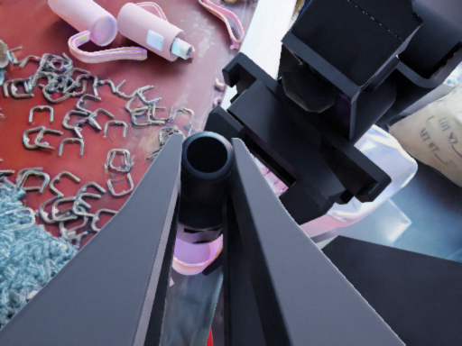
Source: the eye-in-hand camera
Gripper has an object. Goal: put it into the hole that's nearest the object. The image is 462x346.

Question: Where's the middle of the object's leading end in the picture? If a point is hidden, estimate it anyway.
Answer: (197, 212)
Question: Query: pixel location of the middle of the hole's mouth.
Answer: (194, 236)
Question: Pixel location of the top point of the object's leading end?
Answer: (199, 182)
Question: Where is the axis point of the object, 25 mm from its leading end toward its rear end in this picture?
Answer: (201, 192)
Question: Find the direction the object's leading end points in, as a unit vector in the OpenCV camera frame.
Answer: [-0.15, 0.41, 0.90]
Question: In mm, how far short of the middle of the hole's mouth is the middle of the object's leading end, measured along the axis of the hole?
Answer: Can't tell exactly when looking along the axis: roughly 20 to 36 mm. A look from the side would help.
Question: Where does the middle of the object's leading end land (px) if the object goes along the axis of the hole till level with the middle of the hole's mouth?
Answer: (194, 228)
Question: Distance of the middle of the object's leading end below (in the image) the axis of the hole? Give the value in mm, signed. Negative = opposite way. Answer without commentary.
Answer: -3.8
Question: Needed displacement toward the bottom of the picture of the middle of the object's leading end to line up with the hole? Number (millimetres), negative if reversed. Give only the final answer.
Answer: 3.8
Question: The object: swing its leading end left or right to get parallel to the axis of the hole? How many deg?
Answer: left, 1°
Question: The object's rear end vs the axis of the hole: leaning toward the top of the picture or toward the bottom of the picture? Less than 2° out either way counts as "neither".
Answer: neither
